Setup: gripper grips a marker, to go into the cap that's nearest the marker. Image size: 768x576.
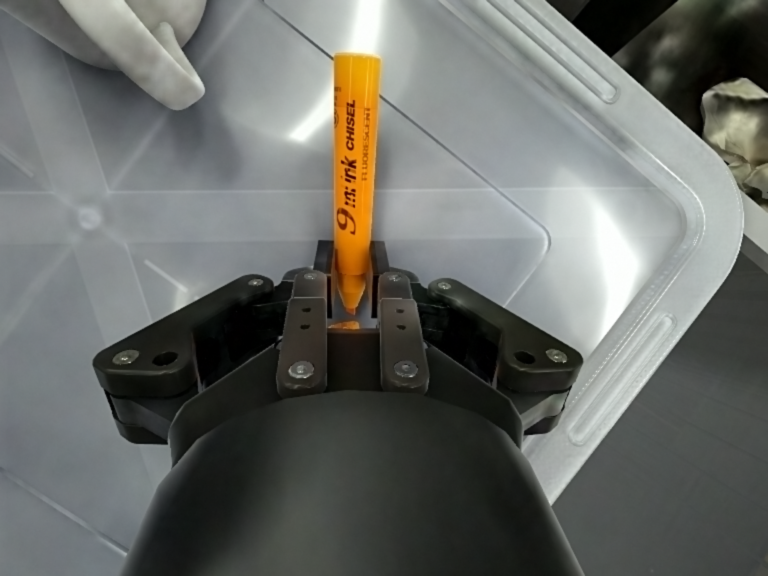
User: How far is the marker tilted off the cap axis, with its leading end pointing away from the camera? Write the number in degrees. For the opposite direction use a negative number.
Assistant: 22.3
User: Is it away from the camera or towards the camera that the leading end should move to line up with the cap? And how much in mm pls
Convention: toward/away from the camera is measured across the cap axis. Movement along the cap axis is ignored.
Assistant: Can't tell exactly from this view: probably between 10.0 mm towards and 2.0 mm away. A closer look or another angle would help.
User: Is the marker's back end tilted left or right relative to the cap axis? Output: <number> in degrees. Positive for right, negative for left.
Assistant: 9.6
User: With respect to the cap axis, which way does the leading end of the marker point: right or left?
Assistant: Left
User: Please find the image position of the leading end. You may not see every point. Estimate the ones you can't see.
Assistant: [351, 314]
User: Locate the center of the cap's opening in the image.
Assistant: [343, 325]
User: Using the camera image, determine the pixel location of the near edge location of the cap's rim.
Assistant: [343, 327]
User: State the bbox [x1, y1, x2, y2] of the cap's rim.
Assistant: [330, 321, 355, 328]
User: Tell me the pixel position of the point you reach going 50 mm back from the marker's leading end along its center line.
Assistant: [354, 221]
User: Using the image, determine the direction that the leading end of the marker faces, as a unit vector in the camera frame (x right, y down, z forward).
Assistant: [-0.06, 0.89, 0.44]
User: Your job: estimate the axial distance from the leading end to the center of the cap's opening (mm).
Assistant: 4.9 mm
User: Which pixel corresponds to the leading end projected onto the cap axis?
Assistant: [341, 316]
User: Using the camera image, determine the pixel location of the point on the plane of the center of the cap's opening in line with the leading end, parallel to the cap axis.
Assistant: [353, 323]
